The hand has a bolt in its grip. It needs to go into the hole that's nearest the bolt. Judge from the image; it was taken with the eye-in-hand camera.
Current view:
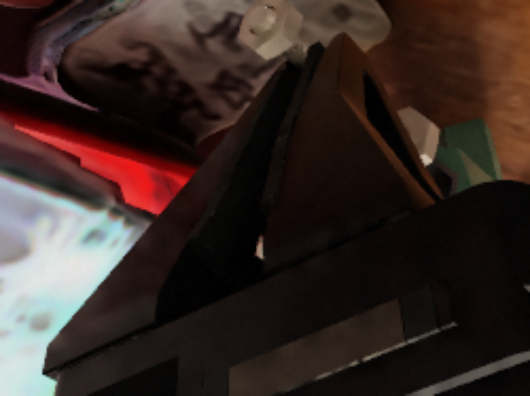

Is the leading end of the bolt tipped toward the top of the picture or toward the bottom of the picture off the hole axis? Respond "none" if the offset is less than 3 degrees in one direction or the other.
Down
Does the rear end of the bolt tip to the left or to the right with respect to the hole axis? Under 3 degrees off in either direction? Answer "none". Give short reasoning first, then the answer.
Leading end at (412, 145)
50 mm back along its center line: (303, 53)
If it were straight, that would be at (316, 67)
The difference has a component of 15.4 px to the left
At about 4.32 px/mm, that's 15.4 / 4.32 = 3.6 mm
Its rear end leans asin(3.6 / 50) = 4° that way, so its leading end points to the right
Final answer: Left
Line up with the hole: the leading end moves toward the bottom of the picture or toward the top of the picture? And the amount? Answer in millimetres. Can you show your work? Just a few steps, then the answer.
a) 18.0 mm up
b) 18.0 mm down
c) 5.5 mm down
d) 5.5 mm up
Leading end at (412, 145), hole at (423, 192)
Gap along the axis ≈ 21.9 mm
Pushed straight in, it lands at (443, 170)
Its miss has a component of 18.9 px toward the top of the picture
Scale that way ≈ 3.43 px/mm
Offset = 18.9 / 3.43 = 5.5 mm
Final answer: c
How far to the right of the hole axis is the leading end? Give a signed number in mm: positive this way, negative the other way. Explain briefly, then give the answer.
Leading end at (412, 145), hole at (423, 192)
Gap along the axis ≈ 21.9 mm
Pushed straight in, it lands at (443, 170)
Its miss has a component of 20.3 px to the right
Scale that way ≈ 3.36 px/mm
Offset = 20.3 / 3.36 = 6.0 mm
Final answer: +6.0
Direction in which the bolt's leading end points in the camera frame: [0.49, 0.44, 0.75]
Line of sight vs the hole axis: 27 degrees
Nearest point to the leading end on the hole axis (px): (391, 169)
